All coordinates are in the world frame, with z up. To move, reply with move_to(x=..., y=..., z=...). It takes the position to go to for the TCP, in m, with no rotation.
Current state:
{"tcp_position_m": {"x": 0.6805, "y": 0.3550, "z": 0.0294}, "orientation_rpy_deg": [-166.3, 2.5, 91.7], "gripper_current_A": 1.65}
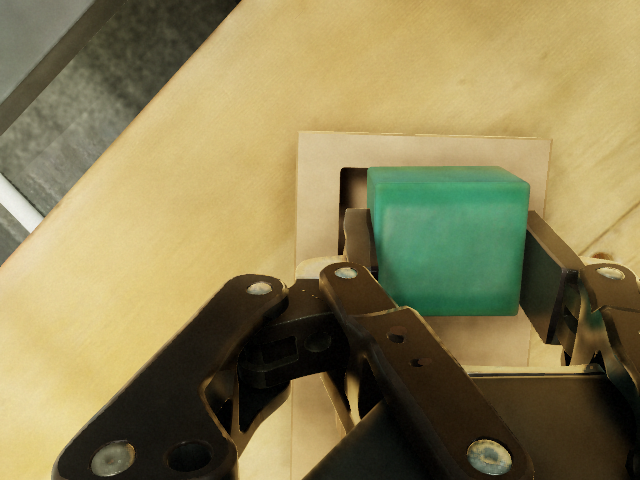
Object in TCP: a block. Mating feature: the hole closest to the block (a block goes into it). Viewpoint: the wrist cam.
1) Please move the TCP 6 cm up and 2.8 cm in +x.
move_to(x=0.7085, y=0.3550, z=0.0894)
